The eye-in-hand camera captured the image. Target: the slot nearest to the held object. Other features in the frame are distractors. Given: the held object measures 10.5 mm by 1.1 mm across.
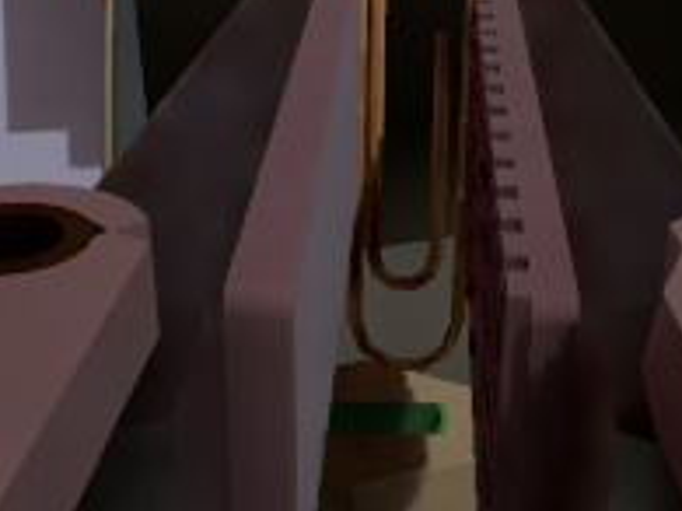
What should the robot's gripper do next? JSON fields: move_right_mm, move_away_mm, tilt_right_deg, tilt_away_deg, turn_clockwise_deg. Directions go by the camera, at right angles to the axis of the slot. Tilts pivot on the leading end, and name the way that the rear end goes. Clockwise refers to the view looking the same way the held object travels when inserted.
{"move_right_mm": -4.1, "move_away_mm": 3.0, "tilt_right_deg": -1, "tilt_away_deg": 0, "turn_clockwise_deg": -1}
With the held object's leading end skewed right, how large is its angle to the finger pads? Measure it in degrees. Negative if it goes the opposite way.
0
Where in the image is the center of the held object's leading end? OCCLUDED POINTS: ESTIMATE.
[404, 370]
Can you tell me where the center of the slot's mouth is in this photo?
[360, 416]
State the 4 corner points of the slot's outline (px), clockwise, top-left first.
[281, 400], [441, 403], [442, 433], [275, 430]
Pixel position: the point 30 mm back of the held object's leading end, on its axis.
[414, 38]
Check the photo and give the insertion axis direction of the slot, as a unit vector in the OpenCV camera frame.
[-0.01, 0.91, 0.41]
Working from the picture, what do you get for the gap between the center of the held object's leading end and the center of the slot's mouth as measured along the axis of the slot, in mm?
6.3 mm
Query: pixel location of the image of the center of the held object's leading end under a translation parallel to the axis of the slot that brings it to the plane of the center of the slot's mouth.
[403, 431]
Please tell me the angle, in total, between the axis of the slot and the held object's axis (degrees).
1 deg
